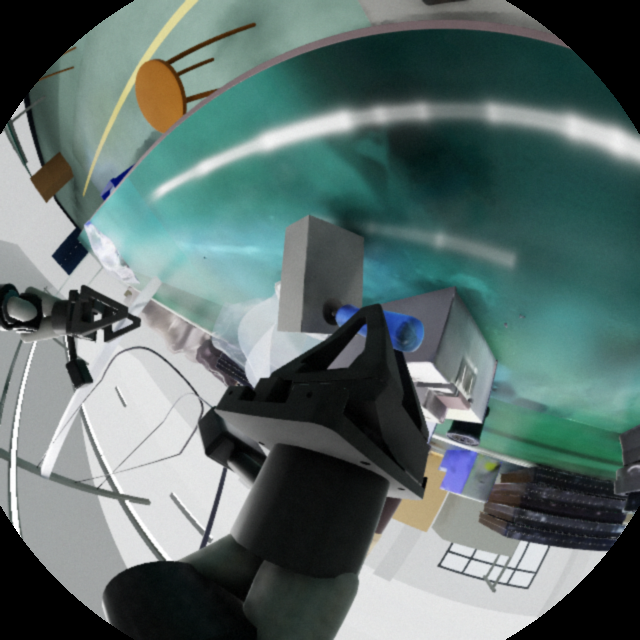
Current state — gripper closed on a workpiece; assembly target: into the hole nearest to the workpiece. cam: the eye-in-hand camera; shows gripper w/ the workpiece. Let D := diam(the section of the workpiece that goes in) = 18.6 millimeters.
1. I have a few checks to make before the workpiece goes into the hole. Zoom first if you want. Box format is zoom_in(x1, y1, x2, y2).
zoom_in(270, 260, 370, 360)
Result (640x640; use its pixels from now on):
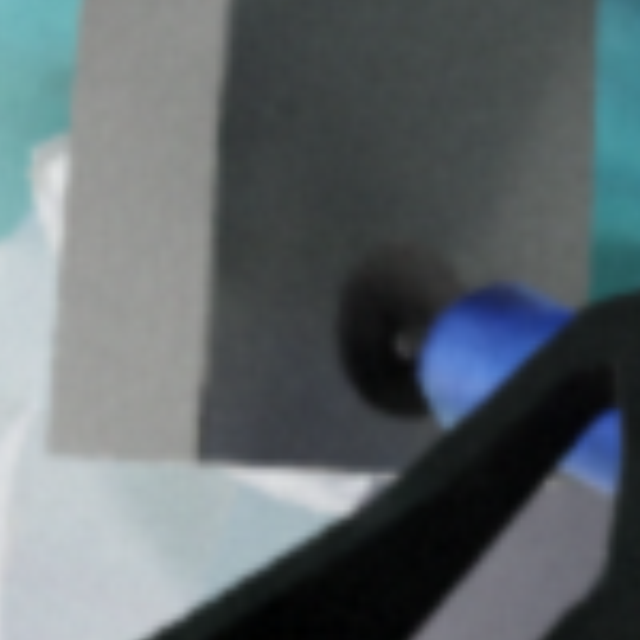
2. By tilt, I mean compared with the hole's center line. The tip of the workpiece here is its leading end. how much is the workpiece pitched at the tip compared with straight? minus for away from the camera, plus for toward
-10°
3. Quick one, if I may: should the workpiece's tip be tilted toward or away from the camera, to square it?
Toward
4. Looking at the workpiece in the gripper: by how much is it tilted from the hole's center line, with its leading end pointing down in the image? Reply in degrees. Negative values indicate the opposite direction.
-10
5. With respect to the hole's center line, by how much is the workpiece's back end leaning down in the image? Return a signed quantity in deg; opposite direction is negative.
10
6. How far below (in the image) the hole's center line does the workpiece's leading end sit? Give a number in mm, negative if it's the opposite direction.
2
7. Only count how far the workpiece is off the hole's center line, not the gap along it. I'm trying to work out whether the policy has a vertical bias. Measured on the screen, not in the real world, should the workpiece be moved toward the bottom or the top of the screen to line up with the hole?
Top
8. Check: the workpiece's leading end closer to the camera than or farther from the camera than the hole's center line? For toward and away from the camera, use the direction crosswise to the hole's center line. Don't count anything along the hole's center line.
Closer
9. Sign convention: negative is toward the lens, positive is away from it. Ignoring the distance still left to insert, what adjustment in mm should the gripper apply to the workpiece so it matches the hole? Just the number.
2
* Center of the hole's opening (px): (406, 328)
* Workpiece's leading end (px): (407, 341)
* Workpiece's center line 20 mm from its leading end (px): (496, 366)
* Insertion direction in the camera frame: [-0.63, 0.01, 0.78]
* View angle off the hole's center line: 42°
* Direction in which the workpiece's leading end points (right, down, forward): [-0.49, -0.17, 0.86]
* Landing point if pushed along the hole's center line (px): (394, 342)
